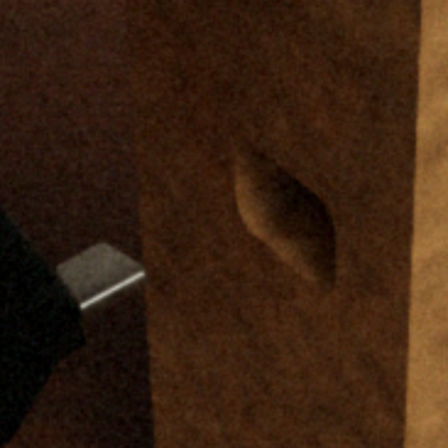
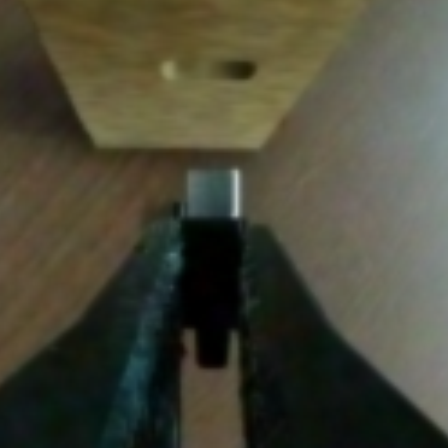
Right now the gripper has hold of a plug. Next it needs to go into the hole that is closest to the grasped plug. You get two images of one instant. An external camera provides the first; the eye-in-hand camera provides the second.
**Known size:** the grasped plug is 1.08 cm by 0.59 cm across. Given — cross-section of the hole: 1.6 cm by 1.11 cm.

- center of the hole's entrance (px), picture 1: (284, 215)
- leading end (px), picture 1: (126, 262)
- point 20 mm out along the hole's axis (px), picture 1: (102, 301)
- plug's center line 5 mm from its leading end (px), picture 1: (77, 289)
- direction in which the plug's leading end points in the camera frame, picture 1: [0.73, -0.43, 0.53]
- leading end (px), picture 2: (213, 170)
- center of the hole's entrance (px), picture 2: (209, 70)
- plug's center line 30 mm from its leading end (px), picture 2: (212, 357)
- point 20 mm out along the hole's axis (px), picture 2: (209, 188)
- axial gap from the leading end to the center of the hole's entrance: 17.6 mm
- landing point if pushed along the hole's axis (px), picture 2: (213, 64)
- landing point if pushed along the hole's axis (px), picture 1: (286, 188)
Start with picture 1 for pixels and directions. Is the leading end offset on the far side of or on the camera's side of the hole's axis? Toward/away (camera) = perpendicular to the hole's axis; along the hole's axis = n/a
camera's side
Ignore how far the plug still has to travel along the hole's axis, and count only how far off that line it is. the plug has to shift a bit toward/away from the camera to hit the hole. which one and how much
away, 2.7 mm
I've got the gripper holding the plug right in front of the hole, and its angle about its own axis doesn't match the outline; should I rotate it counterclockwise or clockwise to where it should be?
Rotate it 15° clockwise.
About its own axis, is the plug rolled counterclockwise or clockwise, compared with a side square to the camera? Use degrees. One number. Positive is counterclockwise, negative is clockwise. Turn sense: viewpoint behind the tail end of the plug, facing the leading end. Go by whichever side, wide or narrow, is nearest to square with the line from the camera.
-30
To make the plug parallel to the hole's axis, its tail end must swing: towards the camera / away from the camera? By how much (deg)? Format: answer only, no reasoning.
towards, 4°
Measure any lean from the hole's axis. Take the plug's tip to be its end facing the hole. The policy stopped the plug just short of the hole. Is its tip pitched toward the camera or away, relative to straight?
Its tip is pitched toward the camera.
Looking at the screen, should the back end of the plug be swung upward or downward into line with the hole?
upward
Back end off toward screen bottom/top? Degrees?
Toward screen bottom, 4°
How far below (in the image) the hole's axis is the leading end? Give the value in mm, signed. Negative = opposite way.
-2.2
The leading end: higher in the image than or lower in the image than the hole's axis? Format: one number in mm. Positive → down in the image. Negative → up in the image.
-2.2
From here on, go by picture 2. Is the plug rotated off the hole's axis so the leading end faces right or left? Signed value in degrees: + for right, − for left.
0
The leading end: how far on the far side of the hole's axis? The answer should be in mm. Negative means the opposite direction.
-3.5
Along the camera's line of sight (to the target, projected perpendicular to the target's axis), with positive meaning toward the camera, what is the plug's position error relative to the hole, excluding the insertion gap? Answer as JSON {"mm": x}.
{"mm": 3.5}
